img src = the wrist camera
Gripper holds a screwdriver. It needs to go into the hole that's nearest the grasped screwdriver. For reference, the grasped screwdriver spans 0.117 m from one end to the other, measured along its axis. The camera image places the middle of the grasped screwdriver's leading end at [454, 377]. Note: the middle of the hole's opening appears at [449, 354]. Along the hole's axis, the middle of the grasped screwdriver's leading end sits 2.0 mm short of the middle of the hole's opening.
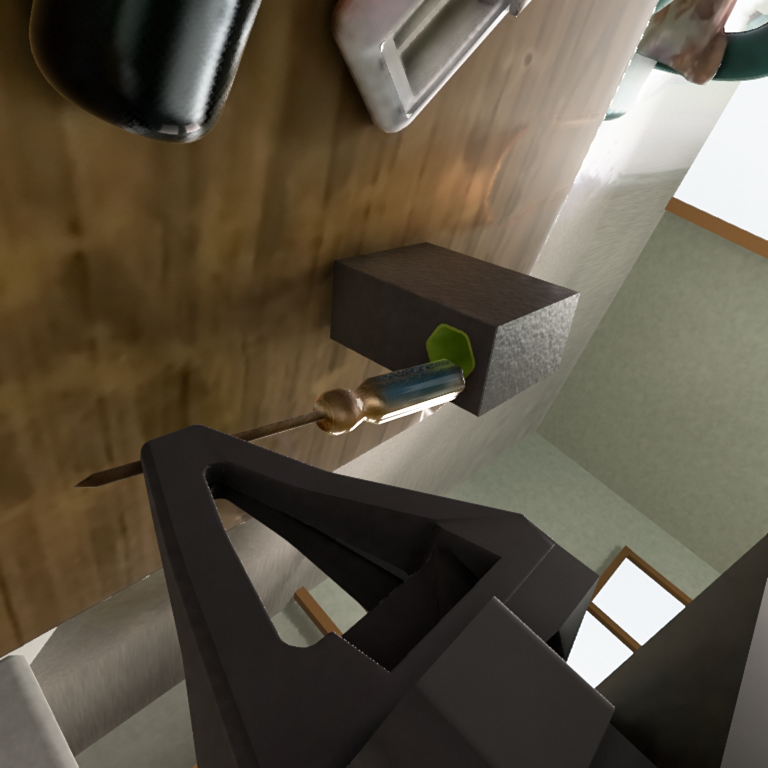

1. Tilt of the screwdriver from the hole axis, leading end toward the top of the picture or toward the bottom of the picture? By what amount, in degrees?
Down, 6 degrees
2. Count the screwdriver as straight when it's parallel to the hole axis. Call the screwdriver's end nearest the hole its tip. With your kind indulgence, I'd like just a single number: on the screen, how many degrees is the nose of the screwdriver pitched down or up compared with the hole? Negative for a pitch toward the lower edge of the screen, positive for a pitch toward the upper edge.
-6°
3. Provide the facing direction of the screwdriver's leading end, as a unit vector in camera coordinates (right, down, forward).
[0.72, -0.19, 0.67]
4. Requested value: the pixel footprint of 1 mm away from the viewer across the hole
2.2
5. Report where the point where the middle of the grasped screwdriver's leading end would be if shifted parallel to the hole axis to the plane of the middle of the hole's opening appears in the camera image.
[457, 375]
